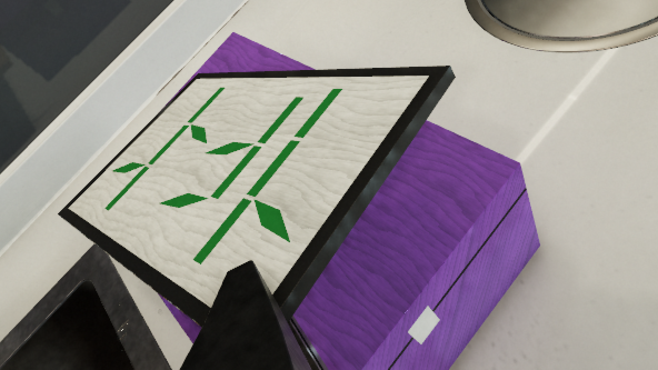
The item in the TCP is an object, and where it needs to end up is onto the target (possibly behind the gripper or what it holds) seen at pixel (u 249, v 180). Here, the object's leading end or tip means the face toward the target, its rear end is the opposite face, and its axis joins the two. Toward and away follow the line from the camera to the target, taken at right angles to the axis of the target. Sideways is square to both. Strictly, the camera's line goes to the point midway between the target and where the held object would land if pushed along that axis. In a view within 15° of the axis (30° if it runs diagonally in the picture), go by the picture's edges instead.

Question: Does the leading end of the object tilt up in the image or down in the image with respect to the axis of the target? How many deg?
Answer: 7° down

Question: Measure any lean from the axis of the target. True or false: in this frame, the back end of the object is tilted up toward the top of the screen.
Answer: True

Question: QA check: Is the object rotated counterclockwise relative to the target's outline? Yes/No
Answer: Yes

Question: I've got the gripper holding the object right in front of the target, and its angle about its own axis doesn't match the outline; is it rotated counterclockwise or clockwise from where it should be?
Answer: It's rotated 12° counterclockwise from where it should be.

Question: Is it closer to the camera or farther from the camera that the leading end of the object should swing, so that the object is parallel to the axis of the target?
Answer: farther

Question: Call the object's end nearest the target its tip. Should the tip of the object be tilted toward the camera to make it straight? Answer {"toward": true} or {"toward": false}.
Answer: {"toward": false}

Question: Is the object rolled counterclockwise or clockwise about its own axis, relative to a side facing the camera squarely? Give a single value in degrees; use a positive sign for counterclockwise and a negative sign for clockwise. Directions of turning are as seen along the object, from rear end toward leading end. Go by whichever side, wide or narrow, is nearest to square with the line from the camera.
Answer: +18

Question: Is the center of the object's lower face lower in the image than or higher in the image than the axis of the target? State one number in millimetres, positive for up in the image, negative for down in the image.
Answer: -5

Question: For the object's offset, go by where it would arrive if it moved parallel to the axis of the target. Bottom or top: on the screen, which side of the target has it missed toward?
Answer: bottom

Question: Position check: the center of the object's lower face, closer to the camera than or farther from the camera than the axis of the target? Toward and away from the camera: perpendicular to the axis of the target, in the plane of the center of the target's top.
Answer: closer

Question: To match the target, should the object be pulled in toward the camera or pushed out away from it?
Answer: Pushed out

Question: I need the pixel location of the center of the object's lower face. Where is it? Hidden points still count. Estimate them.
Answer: (218, 164)

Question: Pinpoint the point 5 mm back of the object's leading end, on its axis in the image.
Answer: (212, 156)

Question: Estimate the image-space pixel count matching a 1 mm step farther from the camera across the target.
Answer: 1.3

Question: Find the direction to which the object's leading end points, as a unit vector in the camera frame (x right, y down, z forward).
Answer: [0.52, 0.71, 0.47]

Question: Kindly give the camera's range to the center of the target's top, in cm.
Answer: 28.0 cm

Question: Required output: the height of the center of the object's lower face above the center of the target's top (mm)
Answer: 41

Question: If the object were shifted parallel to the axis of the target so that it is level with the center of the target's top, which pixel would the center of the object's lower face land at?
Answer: (260, 202)

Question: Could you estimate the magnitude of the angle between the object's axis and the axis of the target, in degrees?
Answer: 16
